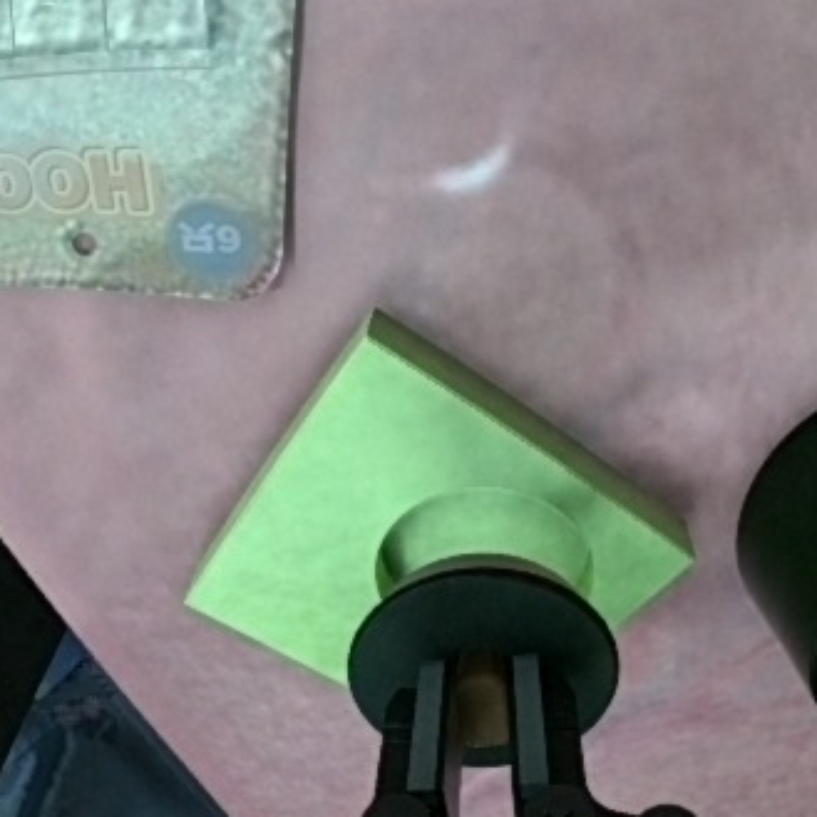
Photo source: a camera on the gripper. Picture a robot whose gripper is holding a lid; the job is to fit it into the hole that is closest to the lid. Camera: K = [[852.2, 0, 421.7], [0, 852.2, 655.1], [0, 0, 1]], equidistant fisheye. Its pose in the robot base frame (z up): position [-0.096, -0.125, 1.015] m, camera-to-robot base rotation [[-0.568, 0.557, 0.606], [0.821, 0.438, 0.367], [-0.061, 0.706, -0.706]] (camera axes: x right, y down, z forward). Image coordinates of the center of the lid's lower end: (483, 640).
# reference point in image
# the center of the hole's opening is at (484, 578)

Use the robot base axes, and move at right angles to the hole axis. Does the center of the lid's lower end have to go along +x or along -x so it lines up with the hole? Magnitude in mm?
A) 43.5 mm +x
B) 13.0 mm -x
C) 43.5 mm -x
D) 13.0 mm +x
D

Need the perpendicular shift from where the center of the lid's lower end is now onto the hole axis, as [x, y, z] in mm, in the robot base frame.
[13.0, 10.0, 0.0]

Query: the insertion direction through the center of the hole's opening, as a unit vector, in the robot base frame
[0.00, 0.00, -1.00]

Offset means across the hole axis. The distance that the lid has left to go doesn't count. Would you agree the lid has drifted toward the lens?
Yes

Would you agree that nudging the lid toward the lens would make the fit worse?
Yes

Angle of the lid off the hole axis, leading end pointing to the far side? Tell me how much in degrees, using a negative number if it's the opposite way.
2

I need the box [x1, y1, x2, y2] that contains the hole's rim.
[375, 487, 594, 656]

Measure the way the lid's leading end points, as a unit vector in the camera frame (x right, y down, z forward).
[0.04, -0.68, 0.73]

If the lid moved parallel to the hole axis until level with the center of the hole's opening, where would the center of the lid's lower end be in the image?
(484, 531)

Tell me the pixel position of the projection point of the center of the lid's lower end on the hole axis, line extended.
(483, 688)
